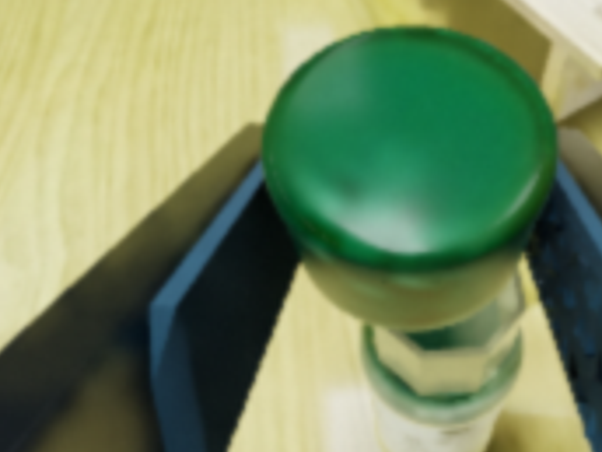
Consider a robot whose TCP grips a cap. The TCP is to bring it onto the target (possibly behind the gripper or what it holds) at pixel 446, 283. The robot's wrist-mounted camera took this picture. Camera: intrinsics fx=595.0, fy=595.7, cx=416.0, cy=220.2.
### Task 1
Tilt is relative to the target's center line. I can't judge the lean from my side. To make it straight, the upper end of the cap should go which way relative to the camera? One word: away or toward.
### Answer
away

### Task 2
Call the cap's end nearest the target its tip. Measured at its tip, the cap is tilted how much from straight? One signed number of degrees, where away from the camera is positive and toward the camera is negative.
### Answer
+4.8°

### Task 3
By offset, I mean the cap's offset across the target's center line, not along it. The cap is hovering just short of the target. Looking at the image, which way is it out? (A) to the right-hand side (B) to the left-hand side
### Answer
B

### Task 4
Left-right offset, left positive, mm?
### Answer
6.3 mm

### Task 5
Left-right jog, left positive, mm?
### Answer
-6.3 mm
